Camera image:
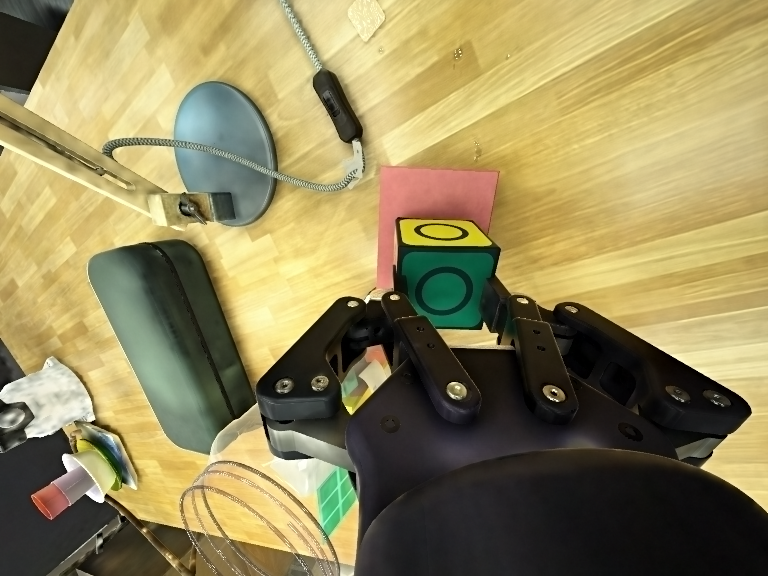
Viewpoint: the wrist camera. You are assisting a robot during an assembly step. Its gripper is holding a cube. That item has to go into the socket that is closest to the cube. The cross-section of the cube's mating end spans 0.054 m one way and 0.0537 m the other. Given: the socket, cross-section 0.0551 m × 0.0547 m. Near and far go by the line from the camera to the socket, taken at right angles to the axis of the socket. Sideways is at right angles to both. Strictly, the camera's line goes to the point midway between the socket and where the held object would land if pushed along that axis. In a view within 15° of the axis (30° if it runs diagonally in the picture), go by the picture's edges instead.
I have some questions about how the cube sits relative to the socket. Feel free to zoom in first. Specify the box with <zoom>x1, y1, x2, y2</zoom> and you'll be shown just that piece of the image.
<zoom>340, 160, 500, 320</zoom>
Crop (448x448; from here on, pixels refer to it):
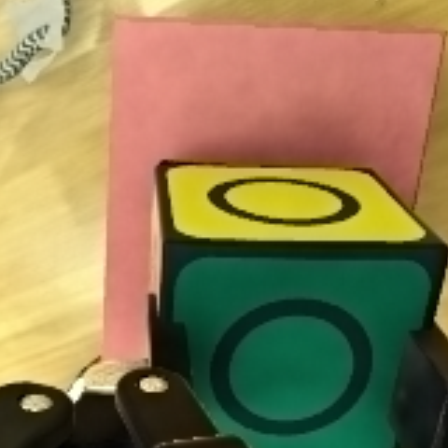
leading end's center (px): [253, 266]
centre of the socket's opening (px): [254, 269]
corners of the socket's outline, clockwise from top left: [157, 160], [374, 171], [342, 370], [146, 357]
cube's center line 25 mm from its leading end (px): [267, 306]
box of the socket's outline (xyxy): [146, 160, 374, 370]
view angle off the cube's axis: 24 degrees
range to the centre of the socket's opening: 21.3 cm
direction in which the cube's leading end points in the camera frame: [0.01, -0.48, 0.88]
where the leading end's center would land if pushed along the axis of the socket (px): [251, 261]
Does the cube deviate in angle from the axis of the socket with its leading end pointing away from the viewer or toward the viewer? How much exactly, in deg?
8 degrees toward
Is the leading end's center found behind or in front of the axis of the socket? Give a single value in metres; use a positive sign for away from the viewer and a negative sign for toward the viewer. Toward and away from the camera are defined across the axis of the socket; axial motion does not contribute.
-0.0025
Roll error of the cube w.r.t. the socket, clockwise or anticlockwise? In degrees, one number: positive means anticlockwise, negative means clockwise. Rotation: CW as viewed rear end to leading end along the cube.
1
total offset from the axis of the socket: 0.0025 m
